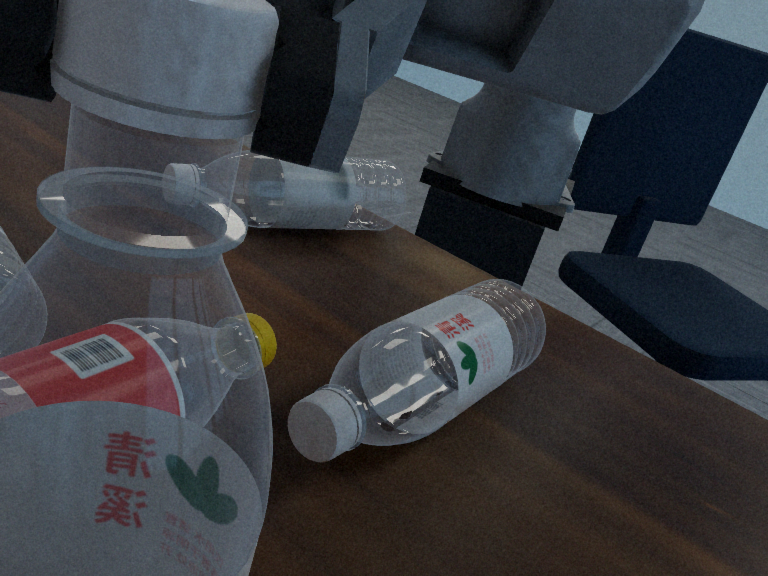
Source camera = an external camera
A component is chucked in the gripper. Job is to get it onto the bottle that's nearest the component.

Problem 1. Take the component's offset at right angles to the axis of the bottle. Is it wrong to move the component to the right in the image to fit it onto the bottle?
No
